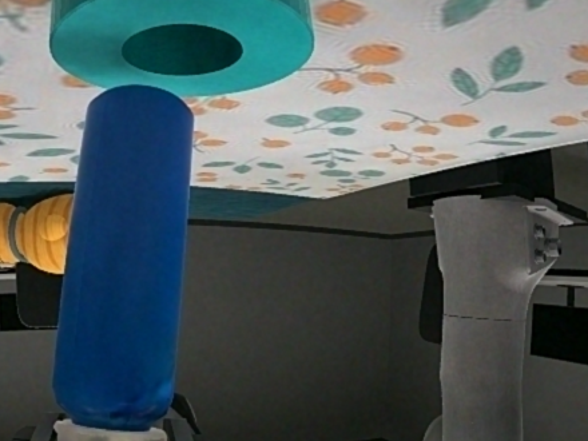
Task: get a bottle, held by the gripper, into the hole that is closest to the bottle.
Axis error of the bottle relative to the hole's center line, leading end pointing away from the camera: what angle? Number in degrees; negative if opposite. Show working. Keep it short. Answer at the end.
If it were straight, the bottle would be seen about 70° from end-on
It's seen about 59° from end-on
Its tail end leans 70 - 59 = 11° toward the camera, so its leading end points away from the camera
Final answer: +11
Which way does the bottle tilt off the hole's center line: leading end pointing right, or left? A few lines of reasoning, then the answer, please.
Leading end at [141, 110]
50 mm back along its center line: [125, 254]
If it were straight, that would be at [142, 259]
The difference has a component of 14.8 px left
At about 3.25 px/mm, that's 14.8 / 3.25 = 4.6 mm
Its tail end leans asin(4.6 / 50) = 5° that way, so its leading end points right
Final answer: right
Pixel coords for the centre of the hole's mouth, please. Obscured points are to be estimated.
[182, 52]
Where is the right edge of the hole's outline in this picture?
[242, 53]
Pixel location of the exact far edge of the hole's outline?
[180, 75]
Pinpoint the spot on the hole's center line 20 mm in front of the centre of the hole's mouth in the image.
[183, 104]
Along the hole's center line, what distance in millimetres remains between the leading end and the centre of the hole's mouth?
22.3 mm
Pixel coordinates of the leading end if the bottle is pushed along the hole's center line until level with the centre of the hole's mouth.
[140, 51]
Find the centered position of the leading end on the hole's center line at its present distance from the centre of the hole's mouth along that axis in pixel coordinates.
[183, 110]
